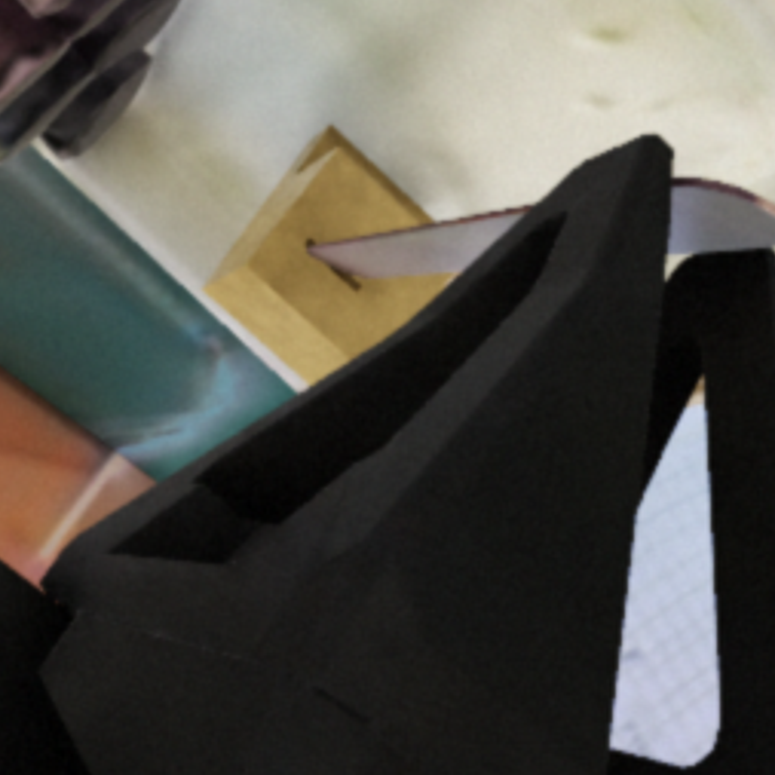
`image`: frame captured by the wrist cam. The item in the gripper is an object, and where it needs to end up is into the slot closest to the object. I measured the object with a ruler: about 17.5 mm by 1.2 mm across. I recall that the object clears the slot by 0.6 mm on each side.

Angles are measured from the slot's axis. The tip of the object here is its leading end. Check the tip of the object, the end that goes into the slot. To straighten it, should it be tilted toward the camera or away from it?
Toward the camera
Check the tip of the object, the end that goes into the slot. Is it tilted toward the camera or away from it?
Away from it
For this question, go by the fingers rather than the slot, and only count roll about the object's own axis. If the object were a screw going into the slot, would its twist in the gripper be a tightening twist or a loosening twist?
It would be a loosening twist of 17 degrees.
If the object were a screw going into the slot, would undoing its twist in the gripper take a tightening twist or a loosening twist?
It would take a tightening twist of 17 degrees.
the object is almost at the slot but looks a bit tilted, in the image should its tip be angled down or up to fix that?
its tip should be angled down.
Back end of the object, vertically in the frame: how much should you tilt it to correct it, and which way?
6°, up
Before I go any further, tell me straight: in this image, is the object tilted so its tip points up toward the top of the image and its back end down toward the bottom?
Yes
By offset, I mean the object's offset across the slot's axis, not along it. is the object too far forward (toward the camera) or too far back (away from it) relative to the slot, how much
too far forward, 5 mm
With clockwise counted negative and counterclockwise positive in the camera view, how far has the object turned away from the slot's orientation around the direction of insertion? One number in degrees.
+18°
